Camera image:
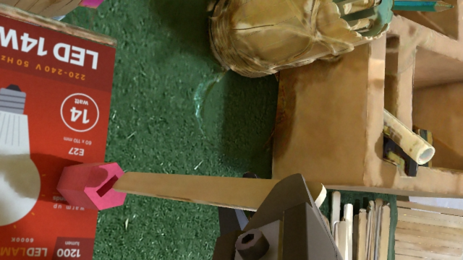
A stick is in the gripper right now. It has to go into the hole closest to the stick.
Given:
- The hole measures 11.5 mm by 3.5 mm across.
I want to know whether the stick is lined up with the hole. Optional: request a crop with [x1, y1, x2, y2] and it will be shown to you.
[90, 140, 190, 240]
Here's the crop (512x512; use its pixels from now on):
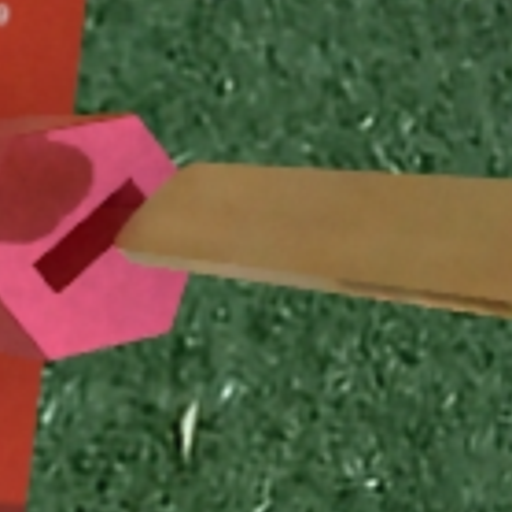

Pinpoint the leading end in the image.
(150, 212)

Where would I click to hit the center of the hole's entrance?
(93, 235)

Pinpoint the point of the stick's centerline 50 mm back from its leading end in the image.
(427, 239)

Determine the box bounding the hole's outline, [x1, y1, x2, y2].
[31, 177, 154, 295]

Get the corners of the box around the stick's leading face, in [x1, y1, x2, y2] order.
[108, 166, 192, 257]

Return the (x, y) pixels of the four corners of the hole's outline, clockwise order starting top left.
(31, 265), (130, 177), (154, 207), (56, 295)

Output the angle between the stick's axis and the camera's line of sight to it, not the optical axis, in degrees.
22°

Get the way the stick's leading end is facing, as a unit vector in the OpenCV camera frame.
[-0.57, 0.05, 0.82]

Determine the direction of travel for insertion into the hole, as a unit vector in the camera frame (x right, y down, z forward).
[-0.58, 0.07, 0.81]

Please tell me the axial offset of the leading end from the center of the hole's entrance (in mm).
7 mm

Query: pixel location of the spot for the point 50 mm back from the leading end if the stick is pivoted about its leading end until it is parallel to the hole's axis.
(437, 225)

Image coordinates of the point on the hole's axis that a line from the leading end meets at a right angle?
(127, 238)

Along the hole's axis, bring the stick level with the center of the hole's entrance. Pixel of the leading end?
(116, 210)

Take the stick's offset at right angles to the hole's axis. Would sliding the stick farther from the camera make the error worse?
Yes

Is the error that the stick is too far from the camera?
Yes

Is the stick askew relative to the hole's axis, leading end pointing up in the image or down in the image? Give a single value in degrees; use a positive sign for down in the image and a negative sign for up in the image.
-1

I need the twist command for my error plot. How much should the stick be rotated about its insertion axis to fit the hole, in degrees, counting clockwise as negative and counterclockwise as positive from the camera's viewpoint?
-6°
